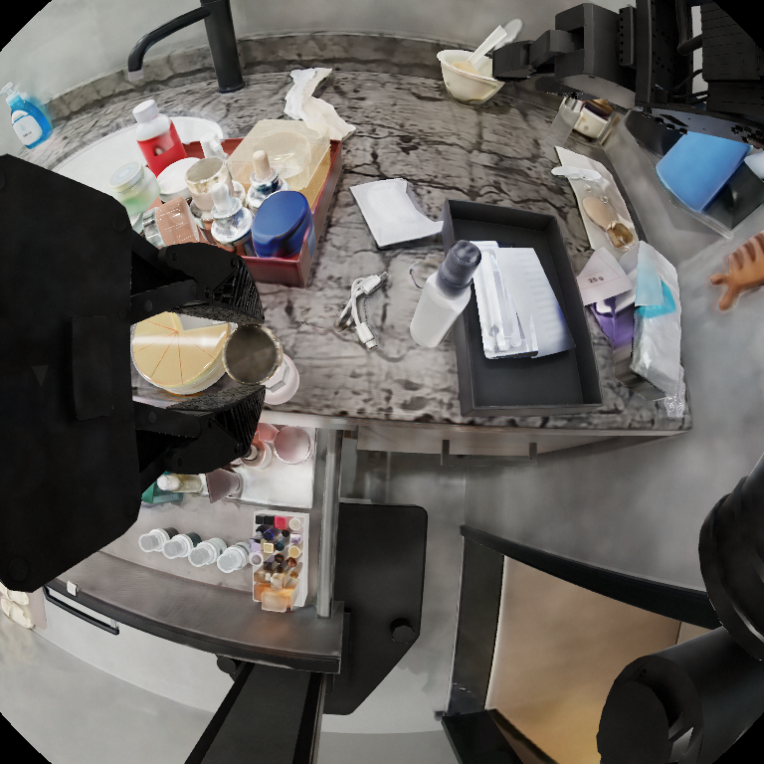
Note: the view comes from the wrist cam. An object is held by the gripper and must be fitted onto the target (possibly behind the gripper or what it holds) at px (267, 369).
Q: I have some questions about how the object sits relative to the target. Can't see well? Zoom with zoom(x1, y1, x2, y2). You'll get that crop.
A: zoom(190, 300, 300, 410)
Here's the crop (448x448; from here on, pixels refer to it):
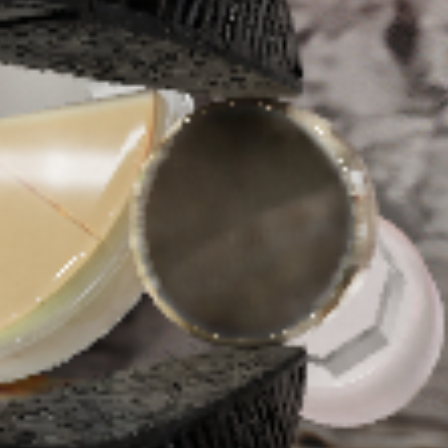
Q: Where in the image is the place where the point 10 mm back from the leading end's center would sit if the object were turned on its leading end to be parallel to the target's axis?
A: [245, 195]
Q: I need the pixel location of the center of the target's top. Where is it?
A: [313, 281]
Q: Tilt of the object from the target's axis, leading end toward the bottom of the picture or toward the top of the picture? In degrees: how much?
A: 21 degrees up
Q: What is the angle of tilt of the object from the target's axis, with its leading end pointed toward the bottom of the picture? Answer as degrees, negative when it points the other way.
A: -21
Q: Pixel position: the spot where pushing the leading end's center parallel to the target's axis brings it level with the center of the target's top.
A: [312, 287]
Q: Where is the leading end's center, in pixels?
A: [264, 221]
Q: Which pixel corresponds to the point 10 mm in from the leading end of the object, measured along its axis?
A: [246, 222]
